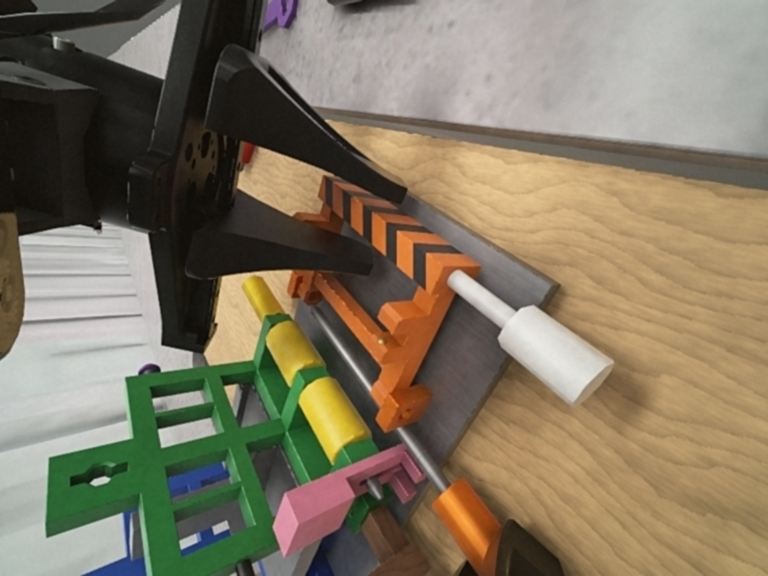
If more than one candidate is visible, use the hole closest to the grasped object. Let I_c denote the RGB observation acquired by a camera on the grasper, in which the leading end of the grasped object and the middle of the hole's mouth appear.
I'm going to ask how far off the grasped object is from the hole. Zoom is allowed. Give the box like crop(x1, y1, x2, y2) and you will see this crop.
crop(240, 250, 340, 350)
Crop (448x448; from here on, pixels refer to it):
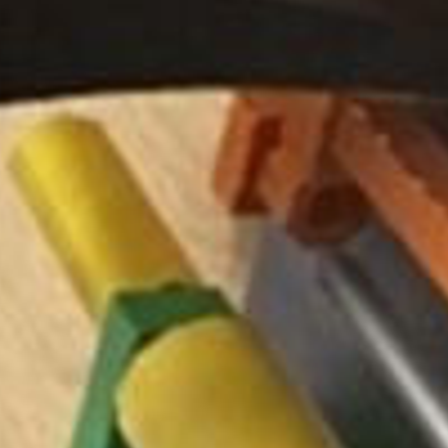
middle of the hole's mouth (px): (334, 209)
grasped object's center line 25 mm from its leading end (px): (418, 383)
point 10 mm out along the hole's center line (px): (368, 253)
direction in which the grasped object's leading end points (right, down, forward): [-0.57, -0.61, 0.55]
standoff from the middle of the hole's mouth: 0.49 cm
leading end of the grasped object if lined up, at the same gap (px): (351, 230)
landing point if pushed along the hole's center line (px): (305, 228)
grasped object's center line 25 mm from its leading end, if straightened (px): (412, 371)
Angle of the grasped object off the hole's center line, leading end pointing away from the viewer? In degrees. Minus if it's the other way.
-6
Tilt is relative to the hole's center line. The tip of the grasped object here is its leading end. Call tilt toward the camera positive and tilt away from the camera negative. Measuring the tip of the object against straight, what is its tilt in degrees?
+6°
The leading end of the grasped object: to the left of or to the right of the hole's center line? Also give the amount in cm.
left, 0.44 cm
